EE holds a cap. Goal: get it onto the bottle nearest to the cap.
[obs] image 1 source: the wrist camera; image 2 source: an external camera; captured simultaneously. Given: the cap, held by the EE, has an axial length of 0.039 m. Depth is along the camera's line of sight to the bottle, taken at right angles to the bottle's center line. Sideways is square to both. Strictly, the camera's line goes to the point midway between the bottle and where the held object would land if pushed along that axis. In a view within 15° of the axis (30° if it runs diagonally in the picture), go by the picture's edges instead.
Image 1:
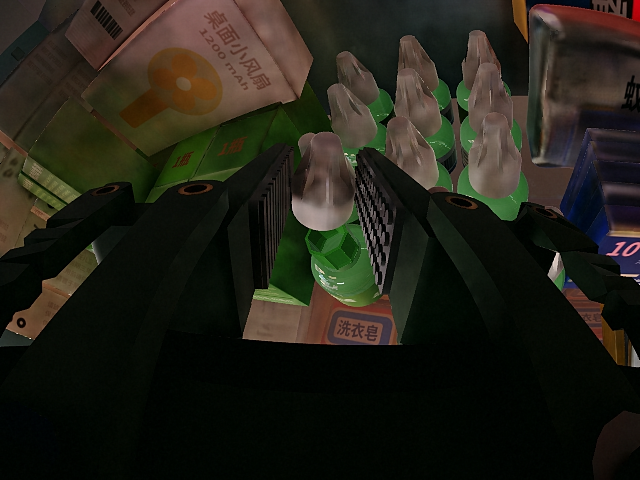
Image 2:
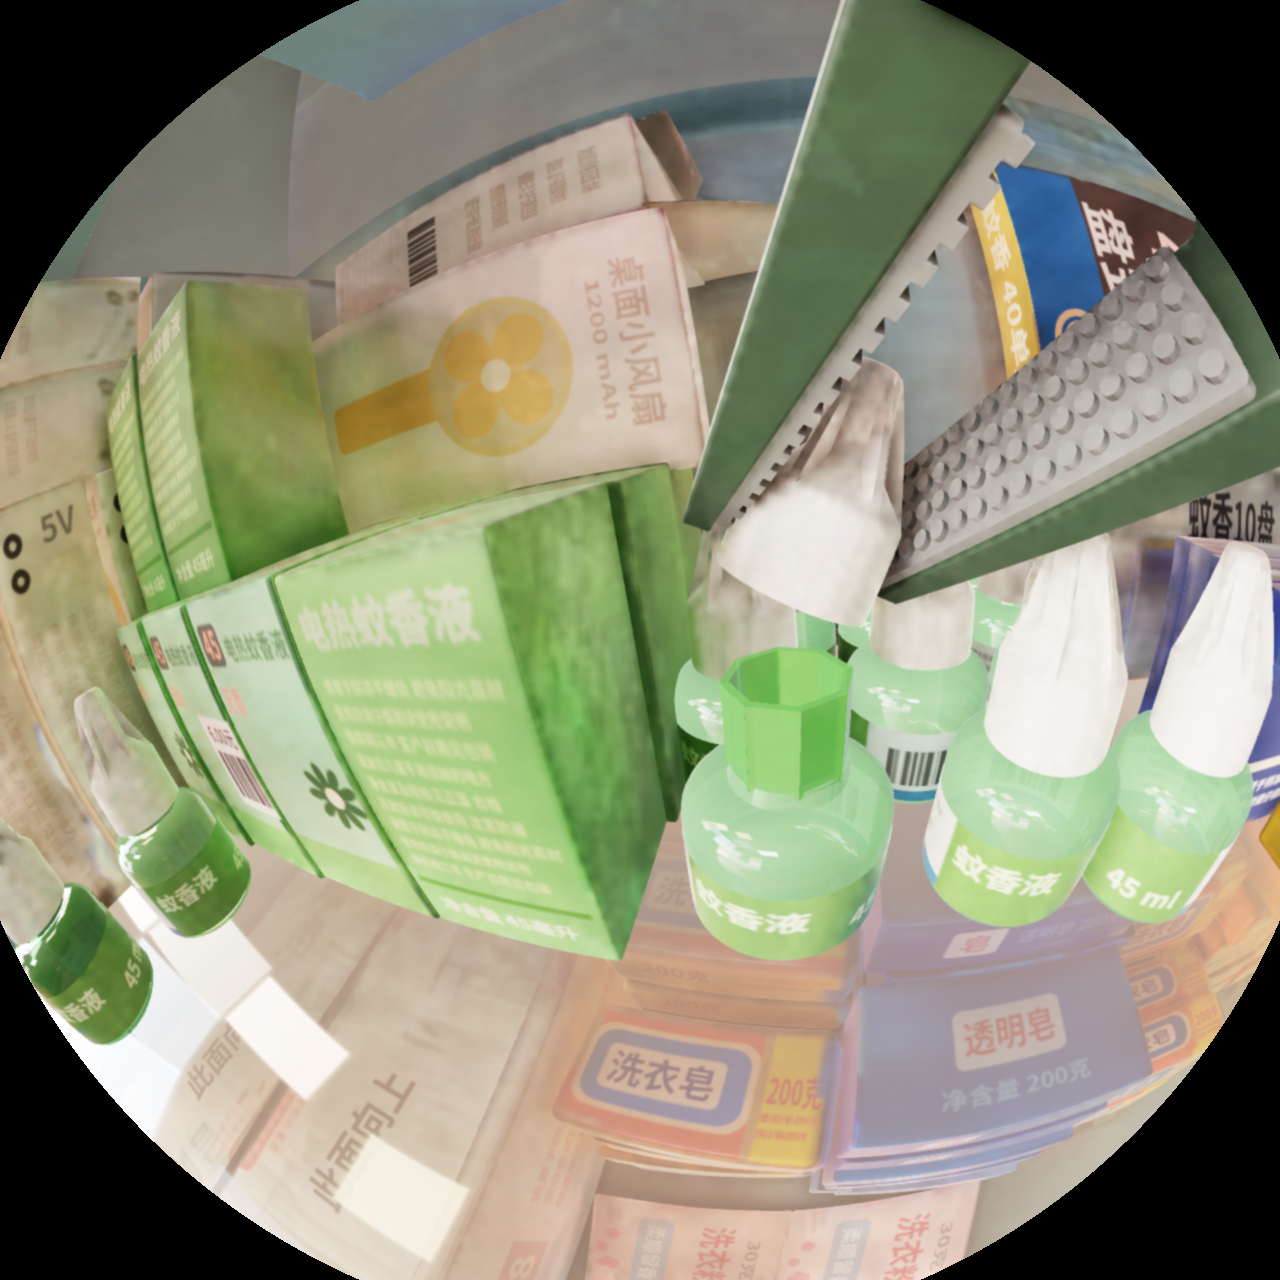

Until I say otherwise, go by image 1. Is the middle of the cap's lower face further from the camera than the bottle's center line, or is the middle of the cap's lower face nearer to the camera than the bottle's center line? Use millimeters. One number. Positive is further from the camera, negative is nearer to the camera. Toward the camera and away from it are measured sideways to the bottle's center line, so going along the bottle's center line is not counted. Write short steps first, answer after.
Image 1: lower end at [322, 204], bottle at [325, 235]
Image 2: lower end at [791, 587], bottle at [787, 675]
Let g be the gap along the axis, d the offset away from image 1's camera, and s the offset to the right in image 1
s ≈ 7.7 mm
In image 1 it looks 11.2 mm out along the axis: 0.61 g + 0.79 d - 0.04 s = 11.2
In image 2 it looks 14.4 mm out along the axis: 0.88 g + 0.34 d + 0.34 s = 14.4
Solving: g = 11.1 mm, d = 6.0 mm
Answer: 6.0
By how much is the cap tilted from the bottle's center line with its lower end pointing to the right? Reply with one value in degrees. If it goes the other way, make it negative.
-21
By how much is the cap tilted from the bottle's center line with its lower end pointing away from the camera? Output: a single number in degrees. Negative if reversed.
16
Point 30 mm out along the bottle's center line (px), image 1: [293, 199]
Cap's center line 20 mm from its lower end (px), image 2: [836, 475]
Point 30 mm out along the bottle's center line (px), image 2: [774, 479]
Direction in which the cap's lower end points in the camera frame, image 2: [-0.30, 0.86, 0.41]
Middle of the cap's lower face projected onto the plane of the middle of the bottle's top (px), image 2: [793, 648]
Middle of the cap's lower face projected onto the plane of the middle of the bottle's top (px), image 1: [332, 217]
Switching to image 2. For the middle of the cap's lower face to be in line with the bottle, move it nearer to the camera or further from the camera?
Nearer
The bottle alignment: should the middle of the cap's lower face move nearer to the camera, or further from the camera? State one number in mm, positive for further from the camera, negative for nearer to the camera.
-9.6
